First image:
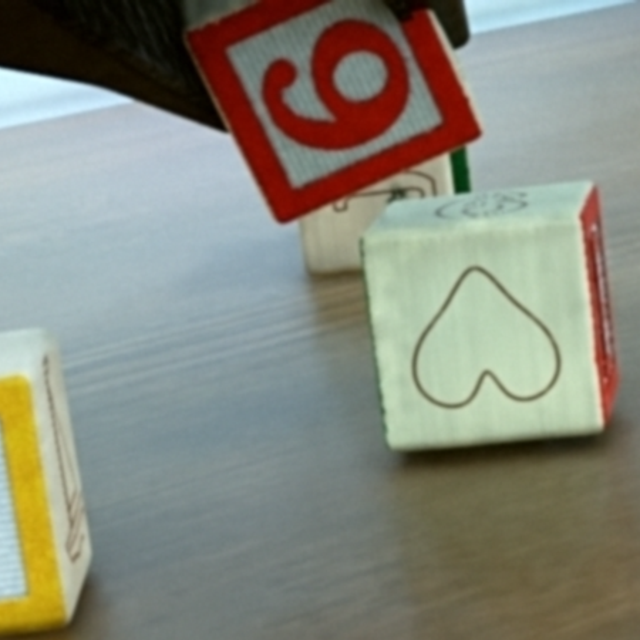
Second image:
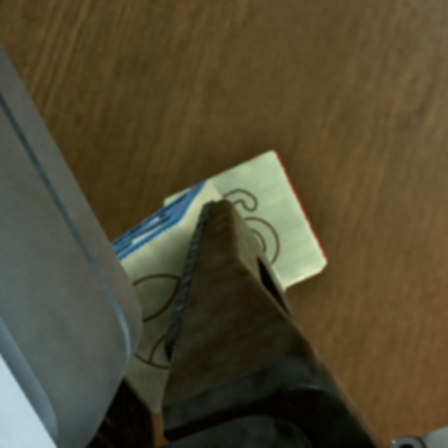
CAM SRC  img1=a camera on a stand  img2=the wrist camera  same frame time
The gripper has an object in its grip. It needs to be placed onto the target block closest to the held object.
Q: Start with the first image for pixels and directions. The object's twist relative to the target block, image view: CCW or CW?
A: CCW
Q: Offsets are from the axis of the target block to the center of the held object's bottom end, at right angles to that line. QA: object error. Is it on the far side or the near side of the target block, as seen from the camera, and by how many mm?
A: Near side, 2.1 mm
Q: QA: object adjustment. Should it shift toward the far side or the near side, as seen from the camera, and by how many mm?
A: Far side, 2.1 mm
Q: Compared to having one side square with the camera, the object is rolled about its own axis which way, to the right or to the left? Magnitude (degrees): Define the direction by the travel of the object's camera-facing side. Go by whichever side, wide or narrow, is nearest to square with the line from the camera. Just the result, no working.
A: 4° left
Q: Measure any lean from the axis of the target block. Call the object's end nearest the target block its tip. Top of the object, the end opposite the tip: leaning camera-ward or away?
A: Camera-ward
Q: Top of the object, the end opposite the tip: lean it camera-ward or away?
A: Away
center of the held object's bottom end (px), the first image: (371, 141)
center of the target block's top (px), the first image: (480, 205)
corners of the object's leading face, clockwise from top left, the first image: (262, 143), (459, 55), (489, 139), (277, 232)
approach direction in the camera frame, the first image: [0.12, 0.96, 0.25]
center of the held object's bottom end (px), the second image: (194, 267)
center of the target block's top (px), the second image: (243, 231)
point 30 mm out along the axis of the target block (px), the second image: (235, 216)
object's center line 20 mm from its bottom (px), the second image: (176, 301)
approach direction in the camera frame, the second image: [0.10, 0.13, 0.99]
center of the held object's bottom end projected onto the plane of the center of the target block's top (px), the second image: (199, 269)
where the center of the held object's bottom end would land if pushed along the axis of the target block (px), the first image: (381, 220)
